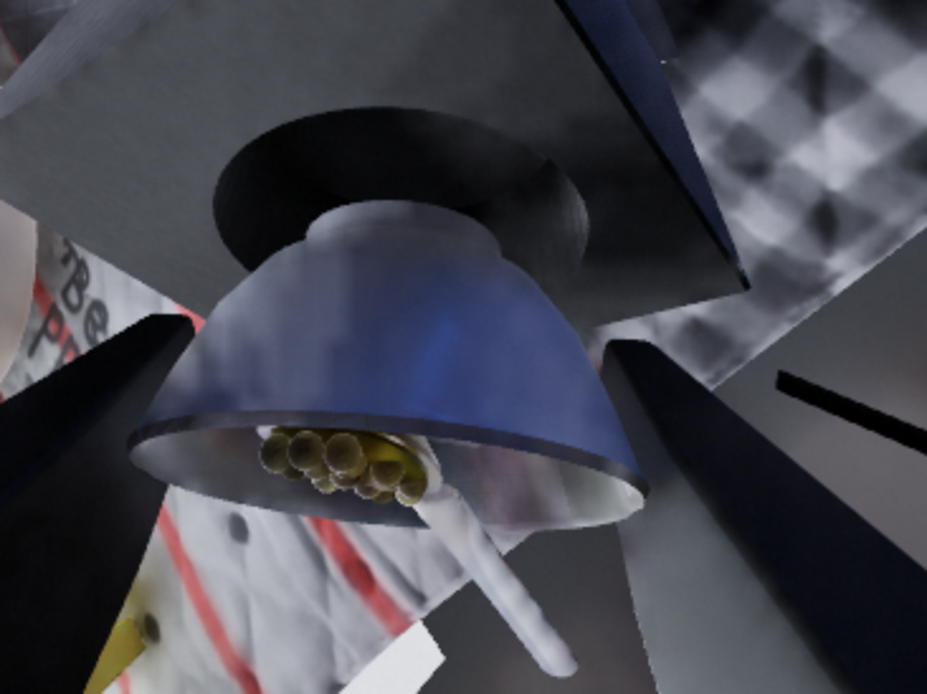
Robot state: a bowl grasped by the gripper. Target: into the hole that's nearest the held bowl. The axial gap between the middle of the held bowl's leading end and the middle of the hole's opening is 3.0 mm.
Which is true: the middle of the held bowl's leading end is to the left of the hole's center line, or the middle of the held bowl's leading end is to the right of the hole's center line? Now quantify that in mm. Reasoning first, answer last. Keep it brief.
Leading end at [402, 251], hole at [398, 237]
Gap along the axis ≈ 3.0 mm
Pushed straight in, it lands at [404, 225]
Its miss has a component of 5.3 px to the right
Scale that way ≈ 9.02 px/mm
Offset = 5.3 / 9.02 = 0.6 mm
Final answer: Right, 0.6 mm
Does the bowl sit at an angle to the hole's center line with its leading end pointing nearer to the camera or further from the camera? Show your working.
If it were straight, the bowl would be seen about 59° from end-on
It's seen about 65° from end-on
Its rear end leans 65 - 59 = 6° further from the camera, so its leading end points nearer to the camera
Final answer: Nearer
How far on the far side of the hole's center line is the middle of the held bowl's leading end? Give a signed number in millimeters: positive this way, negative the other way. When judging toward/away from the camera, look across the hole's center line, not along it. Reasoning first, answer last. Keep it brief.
Leading end at [402, 251], hole at [398, 237]
Gap along the axis ≈ 3.0 mm
Pushed straight in, it lands at [404, 225]
Its miss has a component of 12.4 px nearer to the camera
Scale that way ≈ 5.17 px/mm
Offset = 12.4 / 5.17 = 2.4 mm
Final answer: -2.4
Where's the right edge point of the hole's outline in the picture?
[583, 254]
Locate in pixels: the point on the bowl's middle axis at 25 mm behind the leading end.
[377, 570]
